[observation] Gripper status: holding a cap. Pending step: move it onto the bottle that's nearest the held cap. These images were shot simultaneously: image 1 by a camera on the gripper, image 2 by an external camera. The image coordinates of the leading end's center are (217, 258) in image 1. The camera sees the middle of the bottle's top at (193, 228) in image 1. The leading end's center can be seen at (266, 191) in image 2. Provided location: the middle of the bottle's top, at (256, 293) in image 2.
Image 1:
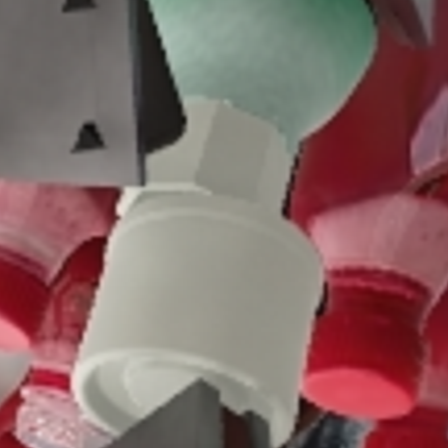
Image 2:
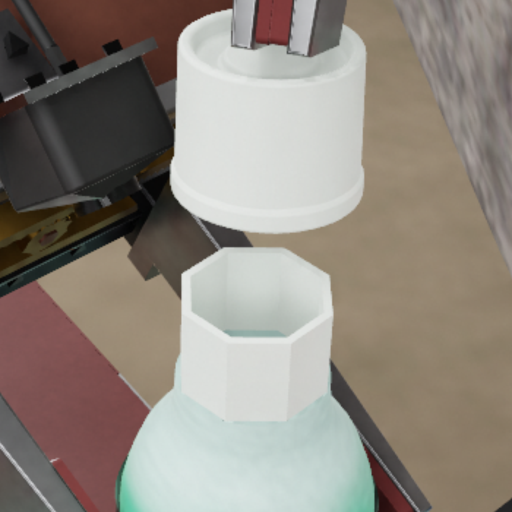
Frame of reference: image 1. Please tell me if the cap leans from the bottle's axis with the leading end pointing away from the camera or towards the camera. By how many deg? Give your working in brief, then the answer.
If it were straight, the cap would be seen about 61° from end-on
It's seen about 53° from end-on
Its tail end leans 61 - 53 = 8° towards the camera, so its leading end points away from the camera
Answer: away, 8°

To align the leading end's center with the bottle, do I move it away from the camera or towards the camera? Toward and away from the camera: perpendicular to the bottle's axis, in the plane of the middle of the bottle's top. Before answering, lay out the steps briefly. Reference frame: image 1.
Image 1: leading end at (217, 258), bottle at (193, 228)
Image 2: leading end at (266, 191), bottle at (256, 293)
Let g be the gap along the axis, d the offset away from image 1's camera, and s the offset to the right in image 1
s ≈ 4.9 mm
In image 1 it looks 3.1 mm out along the axis: 0.87 g + 0.5 d - 0.01 s = 3.1
In image 2 it looks 16.6 mm out along the axis: 0.77 g - 0.61 d + 0.19 s = 16.6
Solving: g = 10.7 mm, d = -12.2 mm
Answer: away

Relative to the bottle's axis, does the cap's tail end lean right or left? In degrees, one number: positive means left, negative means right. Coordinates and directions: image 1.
-2

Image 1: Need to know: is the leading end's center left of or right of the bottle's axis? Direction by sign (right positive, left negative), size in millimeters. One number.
4.9
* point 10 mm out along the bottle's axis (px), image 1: (176, 281)
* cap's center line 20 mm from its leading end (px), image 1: (189, 374)
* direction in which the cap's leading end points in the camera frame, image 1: [0.19, -0.59, 0.79]
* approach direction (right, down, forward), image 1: [0.25, -0.68, 0.69]
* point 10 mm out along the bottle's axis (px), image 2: (258, 245)
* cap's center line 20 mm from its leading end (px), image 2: (271, 78)
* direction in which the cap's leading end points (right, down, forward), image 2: [-0.07, 0.82, 0.57]
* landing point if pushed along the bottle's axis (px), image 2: (264, 243)
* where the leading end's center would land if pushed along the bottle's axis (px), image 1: (234, 198)

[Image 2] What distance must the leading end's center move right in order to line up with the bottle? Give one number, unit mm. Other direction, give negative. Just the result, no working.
-0.9
